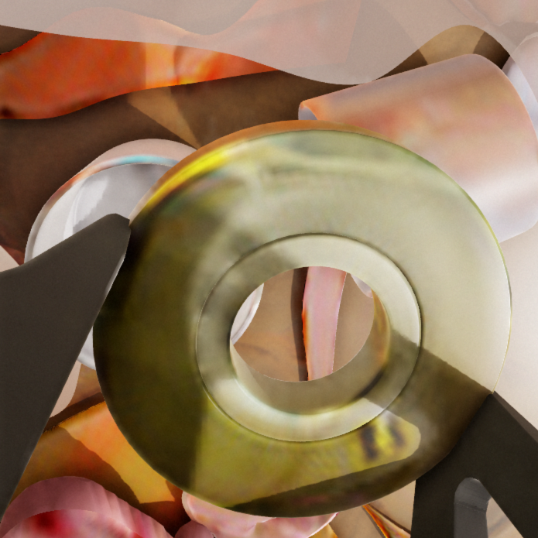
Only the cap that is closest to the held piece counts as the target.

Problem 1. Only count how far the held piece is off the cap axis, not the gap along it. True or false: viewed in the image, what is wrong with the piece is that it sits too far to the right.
True
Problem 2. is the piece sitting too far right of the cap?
yes
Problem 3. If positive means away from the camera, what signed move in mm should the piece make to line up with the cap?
+1 mm
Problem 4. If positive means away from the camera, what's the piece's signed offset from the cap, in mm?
-1 mm
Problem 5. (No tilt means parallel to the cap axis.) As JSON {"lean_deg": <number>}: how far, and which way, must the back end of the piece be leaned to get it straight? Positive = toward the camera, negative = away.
{"lean_deg": 2}
